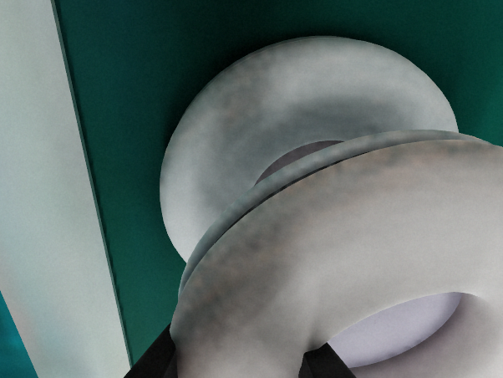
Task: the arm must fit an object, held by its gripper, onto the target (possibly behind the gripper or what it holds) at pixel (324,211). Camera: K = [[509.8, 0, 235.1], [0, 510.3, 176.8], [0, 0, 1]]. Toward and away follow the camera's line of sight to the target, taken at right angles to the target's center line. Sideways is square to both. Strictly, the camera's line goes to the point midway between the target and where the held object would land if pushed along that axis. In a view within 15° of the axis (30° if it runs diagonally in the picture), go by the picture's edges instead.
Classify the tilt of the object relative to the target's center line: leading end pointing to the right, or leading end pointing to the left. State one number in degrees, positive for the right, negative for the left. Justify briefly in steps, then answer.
Leading end at [358, 279]
20 mm back along its center line: [392, 351]
If it were straight, that would be at [393, 350]
The difference has a component of 1.1 px to the left
At about 4.7 px/mm, that's 1.1 / 4.7 = 0.2 mm
Its back end leans asin(0.2 / 20) = 1° that way, so its leading end points to the right
Final answer: 1

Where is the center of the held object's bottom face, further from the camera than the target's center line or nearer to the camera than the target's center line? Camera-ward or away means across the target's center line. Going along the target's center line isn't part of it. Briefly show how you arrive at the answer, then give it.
Leading end at [358, 279], target at [324, 211]
Gap along the axis ≈ 32.3 mm
Pushed straight on, it lands at [316, 195]
Its miss has a component of 17.9 px nearer to the camera
Scale that way ≈ 2.34 px/mm
Offset = 17.9 / 2.34 = 7.6 mm
Final answer: nearer

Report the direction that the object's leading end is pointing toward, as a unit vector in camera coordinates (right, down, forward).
[-0.19, -0.62, 0.77]

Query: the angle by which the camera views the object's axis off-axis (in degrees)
55 degrees

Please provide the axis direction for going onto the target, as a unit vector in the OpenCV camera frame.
[-0.20, -0.61, 0.77]
